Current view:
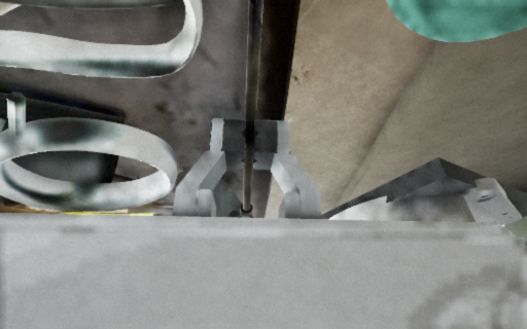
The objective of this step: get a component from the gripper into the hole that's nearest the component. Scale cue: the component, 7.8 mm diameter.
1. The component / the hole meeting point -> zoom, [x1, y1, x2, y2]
[200, 160, 310, 270]
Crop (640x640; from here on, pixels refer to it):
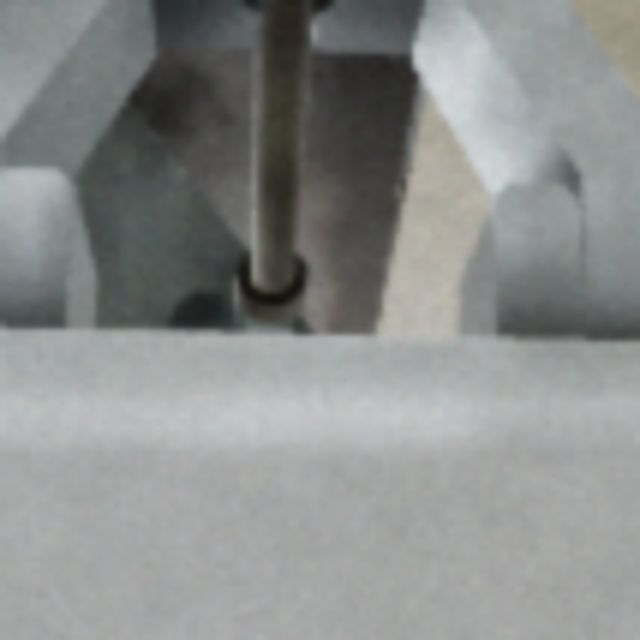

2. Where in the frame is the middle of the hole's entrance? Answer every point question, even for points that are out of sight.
(207, 328)

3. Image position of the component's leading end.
(271, 293)

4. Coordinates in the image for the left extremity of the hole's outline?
(167, 327)

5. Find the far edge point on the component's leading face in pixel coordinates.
(271, 262)

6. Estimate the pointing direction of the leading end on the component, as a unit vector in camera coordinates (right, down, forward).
[-0.07, 0.62, 0.78]

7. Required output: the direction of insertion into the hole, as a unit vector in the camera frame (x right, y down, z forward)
[-0.07, 0.49, 0.87]

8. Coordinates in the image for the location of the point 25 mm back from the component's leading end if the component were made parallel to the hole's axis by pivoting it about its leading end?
(277, 201)

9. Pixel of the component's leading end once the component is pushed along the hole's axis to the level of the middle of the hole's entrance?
(270, 300)

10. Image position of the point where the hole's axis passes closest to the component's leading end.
(207, 321)

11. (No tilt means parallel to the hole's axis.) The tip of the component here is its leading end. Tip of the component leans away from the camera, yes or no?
No

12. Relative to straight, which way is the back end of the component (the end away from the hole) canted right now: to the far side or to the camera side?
Far side

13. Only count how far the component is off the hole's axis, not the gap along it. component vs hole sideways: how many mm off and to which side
6.9 mm, right

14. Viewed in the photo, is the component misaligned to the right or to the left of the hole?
Right

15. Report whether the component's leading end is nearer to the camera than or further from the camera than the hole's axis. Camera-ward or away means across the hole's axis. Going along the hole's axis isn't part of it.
further
